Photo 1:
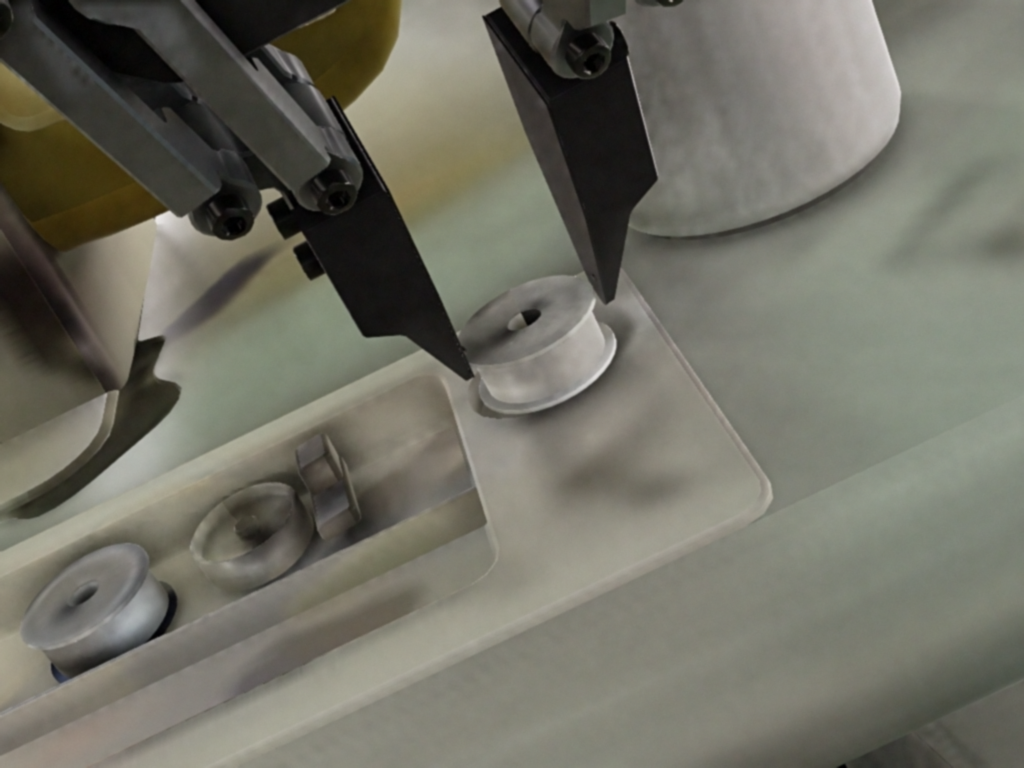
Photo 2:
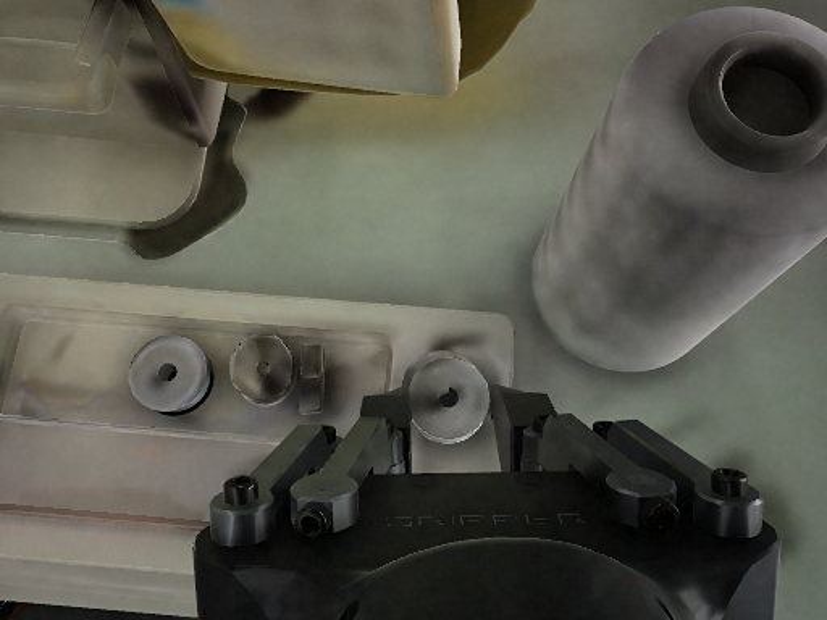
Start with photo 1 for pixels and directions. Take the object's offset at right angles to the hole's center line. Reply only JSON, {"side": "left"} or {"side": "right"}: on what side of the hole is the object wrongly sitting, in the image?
{"side": "right"}
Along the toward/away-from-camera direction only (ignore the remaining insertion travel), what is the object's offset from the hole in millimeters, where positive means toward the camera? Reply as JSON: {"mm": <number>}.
{"mm": 4}
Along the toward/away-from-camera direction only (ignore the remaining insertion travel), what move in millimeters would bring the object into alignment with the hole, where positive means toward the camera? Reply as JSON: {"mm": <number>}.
{"mm": -4}
